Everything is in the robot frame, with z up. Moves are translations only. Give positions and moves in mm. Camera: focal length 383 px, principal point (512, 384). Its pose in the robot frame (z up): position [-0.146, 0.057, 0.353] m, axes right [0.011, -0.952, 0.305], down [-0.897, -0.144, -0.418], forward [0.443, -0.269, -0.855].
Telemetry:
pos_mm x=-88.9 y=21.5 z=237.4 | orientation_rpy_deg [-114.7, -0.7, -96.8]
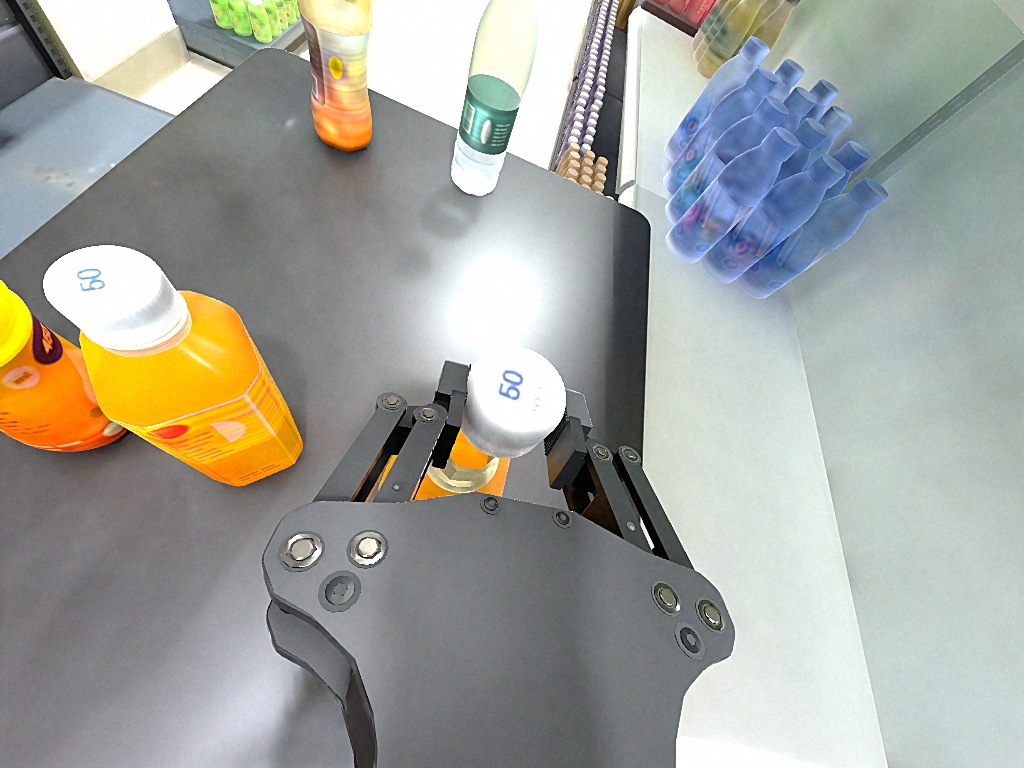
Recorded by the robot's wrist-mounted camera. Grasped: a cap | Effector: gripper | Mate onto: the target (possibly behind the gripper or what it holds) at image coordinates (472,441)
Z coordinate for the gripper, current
237.4 mm
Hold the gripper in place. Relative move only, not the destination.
x=0.0 y=0.0 z=0.0
